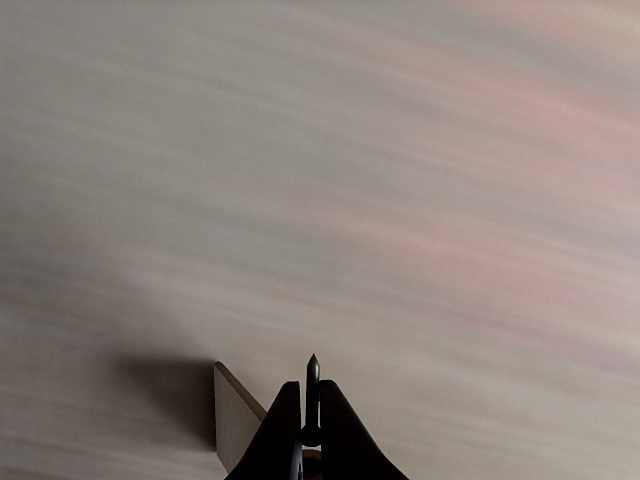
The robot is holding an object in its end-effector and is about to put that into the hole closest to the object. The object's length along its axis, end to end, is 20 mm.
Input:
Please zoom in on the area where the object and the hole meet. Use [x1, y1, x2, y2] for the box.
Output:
[210, 290, 400, 480]
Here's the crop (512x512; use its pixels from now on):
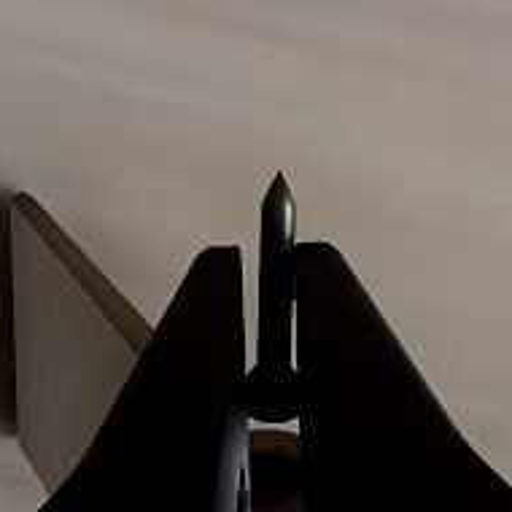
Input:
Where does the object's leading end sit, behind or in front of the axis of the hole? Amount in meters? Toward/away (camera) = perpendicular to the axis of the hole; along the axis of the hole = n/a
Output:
0.0019 m in front
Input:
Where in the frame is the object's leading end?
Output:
[272, 400]
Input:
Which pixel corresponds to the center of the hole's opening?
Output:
[266, 478]
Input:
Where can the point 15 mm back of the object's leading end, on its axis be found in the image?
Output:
[277, 228]
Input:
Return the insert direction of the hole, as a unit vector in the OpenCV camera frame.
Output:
[-0.02, 0.97, 0.25]
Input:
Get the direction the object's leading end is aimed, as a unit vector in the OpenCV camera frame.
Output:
[-0.03, 0.97, 0.23]
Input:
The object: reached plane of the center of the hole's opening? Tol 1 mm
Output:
no
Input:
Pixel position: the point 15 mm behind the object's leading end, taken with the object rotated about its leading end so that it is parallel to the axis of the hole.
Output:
[275, 231]
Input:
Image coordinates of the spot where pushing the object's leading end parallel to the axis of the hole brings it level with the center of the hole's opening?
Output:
[270, 494]
